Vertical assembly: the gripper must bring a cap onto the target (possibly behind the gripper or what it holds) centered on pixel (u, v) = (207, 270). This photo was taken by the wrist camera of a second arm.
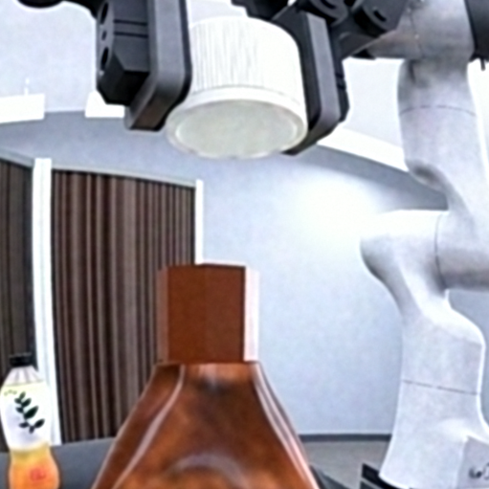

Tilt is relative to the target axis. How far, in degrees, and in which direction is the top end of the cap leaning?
2° to the left
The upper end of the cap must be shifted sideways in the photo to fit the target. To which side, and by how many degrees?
Right, 2°
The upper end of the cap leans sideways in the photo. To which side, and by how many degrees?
Left, 2°
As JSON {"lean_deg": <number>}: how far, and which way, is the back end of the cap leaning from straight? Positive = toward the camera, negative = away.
{"lean_deg": -4}
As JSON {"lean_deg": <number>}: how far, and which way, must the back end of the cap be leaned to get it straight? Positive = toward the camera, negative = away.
{"lean_deg": 4}
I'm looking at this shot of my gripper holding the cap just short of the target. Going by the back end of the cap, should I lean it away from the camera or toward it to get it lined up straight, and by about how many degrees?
Toward the camera, 4°
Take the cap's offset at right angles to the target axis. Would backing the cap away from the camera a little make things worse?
No
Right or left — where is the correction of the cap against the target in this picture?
Left
